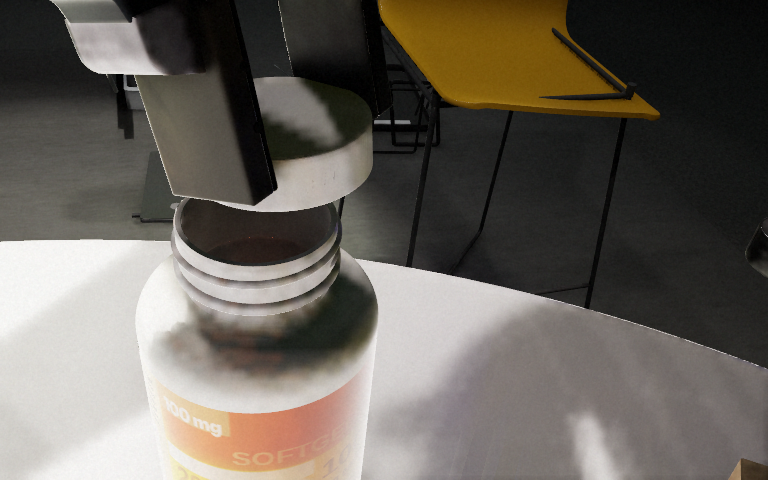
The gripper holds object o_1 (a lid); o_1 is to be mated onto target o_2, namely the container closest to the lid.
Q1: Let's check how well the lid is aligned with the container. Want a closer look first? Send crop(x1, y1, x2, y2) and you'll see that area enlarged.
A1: crop(100, 0, 460, 360)
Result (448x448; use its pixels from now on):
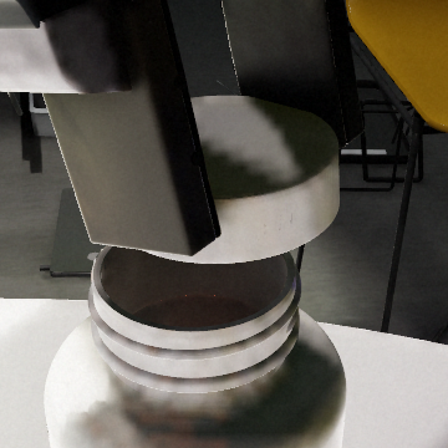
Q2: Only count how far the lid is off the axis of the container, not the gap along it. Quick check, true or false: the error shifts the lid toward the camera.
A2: False
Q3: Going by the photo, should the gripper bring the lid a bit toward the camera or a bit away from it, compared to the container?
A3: A bit toward the camera, 6.7 mm.
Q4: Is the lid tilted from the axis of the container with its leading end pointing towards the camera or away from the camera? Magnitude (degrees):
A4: Towards, 3°
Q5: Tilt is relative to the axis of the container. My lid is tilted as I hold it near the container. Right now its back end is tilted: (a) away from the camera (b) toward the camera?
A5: a
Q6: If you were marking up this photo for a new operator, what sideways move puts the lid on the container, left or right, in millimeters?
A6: Left, 5.3 mm
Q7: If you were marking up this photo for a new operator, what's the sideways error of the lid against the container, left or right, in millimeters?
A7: Right, 5.3 mm
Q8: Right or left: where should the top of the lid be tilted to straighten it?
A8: right
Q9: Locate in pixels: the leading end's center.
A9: x=224, y=201
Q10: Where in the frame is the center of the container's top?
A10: x=194, y=268
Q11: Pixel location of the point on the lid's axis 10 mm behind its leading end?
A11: x=220, y=148
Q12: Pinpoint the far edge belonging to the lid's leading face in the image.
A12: x=222, y=149
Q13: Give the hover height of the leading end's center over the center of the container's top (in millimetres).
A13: 9.3 mm
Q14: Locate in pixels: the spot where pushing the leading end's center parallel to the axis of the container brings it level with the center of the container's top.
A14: x=224, y=245
